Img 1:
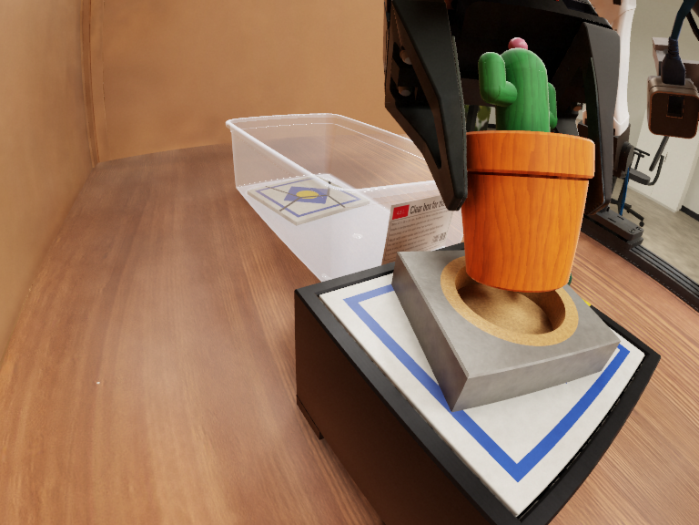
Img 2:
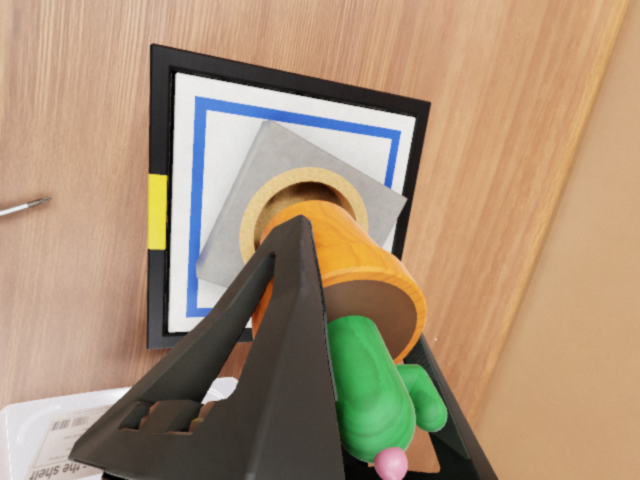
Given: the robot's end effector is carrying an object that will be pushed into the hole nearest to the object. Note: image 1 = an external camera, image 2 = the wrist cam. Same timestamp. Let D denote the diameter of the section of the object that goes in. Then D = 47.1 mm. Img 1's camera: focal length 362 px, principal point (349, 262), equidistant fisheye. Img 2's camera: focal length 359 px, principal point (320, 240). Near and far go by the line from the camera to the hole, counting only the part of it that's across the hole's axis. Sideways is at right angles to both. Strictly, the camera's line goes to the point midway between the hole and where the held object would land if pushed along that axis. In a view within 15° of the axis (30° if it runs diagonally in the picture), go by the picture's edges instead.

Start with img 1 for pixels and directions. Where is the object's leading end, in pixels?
(517, 275)
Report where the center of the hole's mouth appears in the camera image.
(511, 293)
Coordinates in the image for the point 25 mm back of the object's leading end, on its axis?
(521, 215)
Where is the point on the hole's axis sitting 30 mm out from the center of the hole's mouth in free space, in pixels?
(534, 230)
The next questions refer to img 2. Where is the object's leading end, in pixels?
(309, 243)
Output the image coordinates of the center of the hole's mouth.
(307, 235)
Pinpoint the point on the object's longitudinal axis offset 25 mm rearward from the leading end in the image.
(322, 278)
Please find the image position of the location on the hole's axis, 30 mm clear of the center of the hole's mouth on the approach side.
(331, 255)
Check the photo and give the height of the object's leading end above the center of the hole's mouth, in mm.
7.7
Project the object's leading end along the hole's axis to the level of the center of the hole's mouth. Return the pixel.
(304, 238)
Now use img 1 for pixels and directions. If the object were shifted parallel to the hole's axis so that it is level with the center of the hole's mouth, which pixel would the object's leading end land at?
(511, 290)
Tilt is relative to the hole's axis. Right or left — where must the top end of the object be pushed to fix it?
It must be pushed to the right.
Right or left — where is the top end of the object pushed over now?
It is pushed over to the left.
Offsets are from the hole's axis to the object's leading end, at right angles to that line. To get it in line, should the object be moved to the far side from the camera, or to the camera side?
To the camera side, 2.2 mm.
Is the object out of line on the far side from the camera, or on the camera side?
On the far side from the camera, 2.2 mm.
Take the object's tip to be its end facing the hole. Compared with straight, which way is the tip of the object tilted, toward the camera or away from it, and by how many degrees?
Toward the camera, 11°
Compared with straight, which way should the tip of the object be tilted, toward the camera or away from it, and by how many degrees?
Away from the camera, 11°
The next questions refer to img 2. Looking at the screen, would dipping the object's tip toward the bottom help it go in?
Yes
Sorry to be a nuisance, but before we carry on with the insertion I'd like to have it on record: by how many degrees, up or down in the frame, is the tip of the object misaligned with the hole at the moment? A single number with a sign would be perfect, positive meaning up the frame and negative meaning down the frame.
+17°
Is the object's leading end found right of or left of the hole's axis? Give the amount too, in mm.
1.9 mm left
